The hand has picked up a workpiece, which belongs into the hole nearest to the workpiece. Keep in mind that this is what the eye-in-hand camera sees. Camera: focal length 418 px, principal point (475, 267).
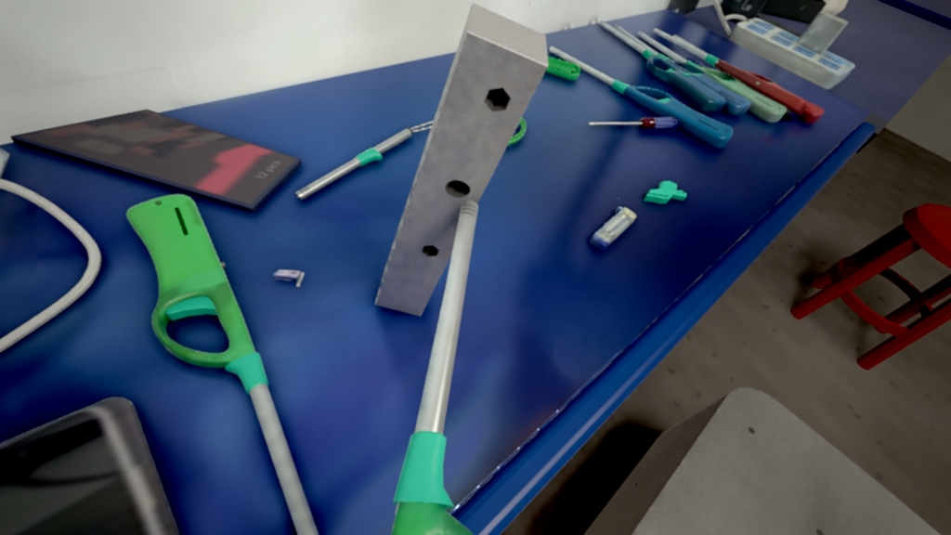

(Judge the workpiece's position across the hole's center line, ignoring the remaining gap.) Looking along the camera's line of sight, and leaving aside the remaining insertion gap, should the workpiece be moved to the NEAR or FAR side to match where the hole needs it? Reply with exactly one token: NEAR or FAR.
NEAR
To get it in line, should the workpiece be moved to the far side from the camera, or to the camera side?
To the camera side, 6.0 mm.
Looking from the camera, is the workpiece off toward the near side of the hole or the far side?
Far side
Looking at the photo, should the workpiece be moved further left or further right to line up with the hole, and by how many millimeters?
Further left, 6.8 mm
